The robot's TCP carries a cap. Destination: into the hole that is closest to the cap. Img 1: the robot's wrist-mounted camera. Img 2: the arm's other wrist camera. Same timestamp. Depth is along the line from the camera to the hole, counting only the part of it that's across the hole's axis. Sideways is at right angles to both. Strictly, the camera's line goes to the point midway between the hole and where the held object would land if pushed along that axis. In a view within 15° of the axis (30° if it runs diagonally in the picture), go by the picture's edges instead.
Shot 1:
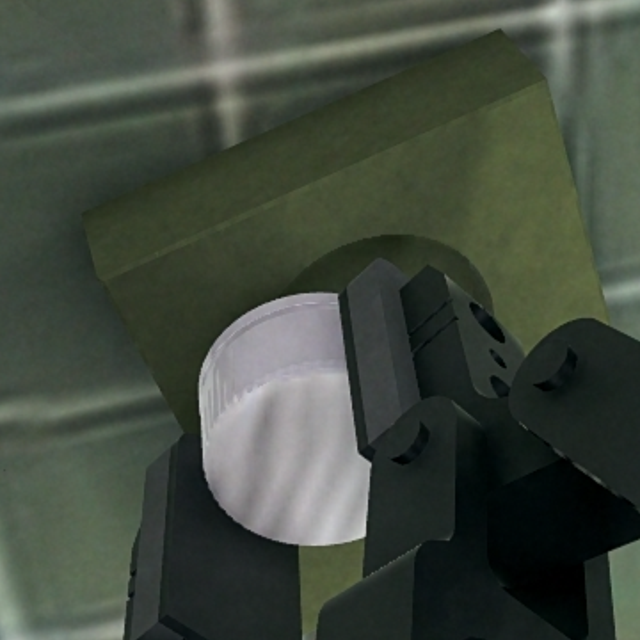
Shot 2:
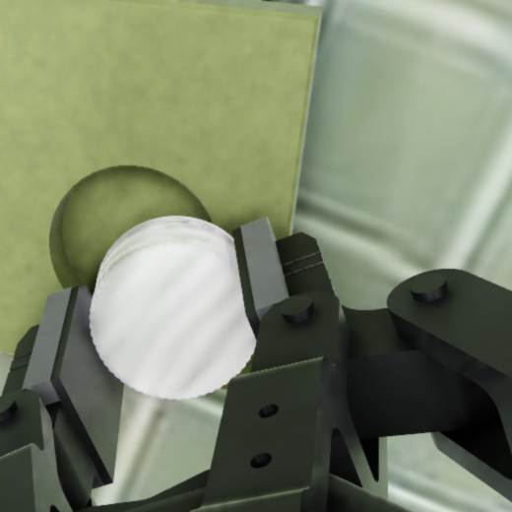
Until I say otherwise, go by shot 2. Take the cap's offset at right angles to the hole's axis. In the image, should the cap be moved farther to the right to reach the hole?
No

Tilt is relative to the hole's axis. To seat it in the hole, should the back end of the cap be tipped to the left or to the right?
left

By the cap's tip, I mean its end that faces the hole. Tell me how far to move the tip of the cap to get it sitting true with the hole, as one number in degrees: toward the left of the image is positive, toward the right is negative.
-8°

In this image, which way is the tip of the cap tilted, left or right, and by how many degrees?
Left, 8 degrees
